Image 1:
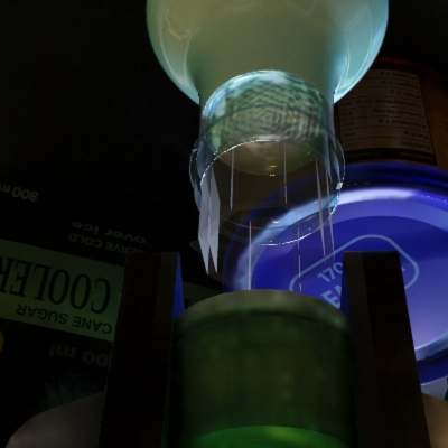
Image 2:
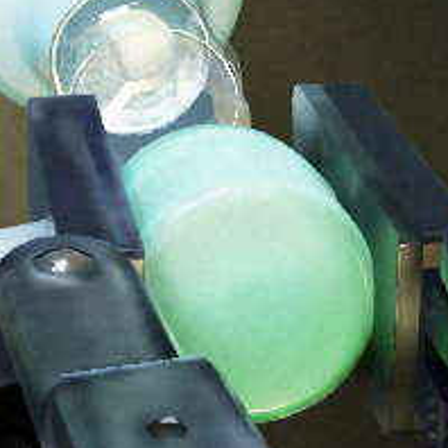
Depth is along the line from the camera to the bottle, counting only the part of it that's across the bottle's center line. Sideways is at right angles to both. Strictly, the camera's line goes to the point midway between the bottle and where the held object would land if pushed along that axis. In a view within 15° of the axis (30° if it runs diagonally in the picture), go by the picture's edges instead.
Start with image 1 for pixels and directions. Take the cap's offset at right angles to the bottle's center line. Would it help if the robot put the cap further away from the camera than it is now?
Yes
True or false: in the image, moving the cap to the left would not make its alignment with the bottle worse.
False
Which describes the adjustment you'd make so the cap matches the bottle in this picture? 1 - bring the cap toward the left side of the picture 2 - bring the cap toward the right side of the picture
2
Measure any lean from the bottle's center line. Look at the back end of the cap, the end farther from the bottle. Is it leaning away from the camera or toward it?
Away
